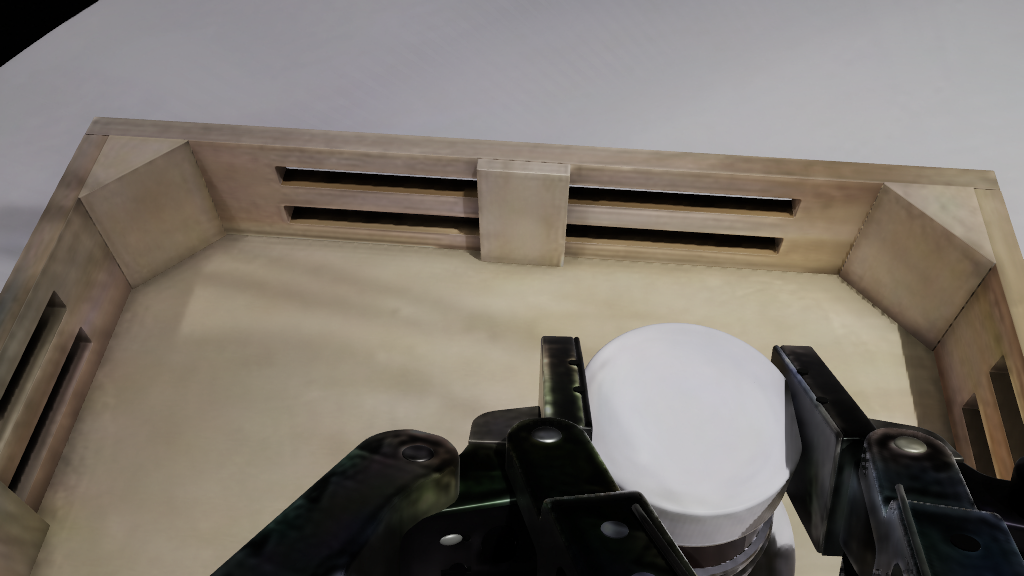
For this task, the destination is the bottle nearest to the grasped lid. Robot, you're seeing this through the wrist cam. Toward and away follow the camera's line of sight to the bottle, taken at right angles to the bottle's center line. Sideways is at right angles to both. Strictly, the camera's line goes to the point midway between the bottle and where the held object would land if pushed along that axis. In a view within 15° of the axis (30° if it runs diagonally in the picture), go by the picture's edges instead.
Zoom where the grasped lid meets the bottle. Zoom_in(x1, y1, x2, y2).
zoom_in(530, 146, 960, 576)
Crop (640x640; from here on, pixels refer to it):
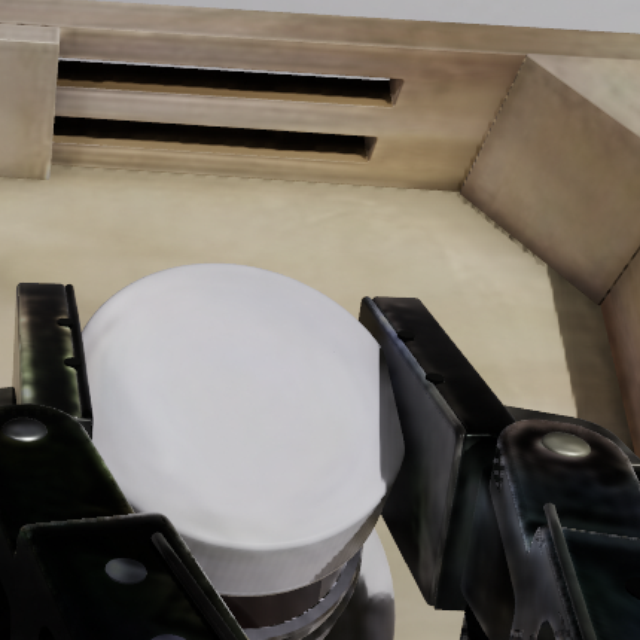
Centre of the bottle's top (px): (229, 507)
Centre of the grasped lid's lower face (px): (221, 443)
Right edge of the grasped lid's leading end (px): (383, 504)
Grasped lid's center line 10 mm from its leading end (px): (234, 398)
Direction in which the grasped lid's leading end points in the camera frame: [-0.02, 0.66, 0.75]
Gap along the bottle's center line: 12.1 mm
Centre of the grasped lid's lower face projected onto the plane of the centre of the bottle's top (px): (207, 485)
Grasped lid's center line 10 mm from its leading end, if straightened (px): (233, 405)

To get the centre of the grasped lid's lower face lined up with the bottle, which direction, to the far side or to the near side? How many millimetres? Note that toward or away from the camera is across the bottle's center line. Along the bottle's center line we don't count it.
Near side, 1.8 mm

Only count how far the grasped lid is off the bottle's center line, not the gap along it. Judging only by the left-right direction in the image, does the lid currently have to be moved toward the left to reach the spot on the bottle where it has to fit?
No

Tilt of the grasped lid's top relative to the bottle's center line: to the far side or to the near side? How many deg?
Far side, 5 deg
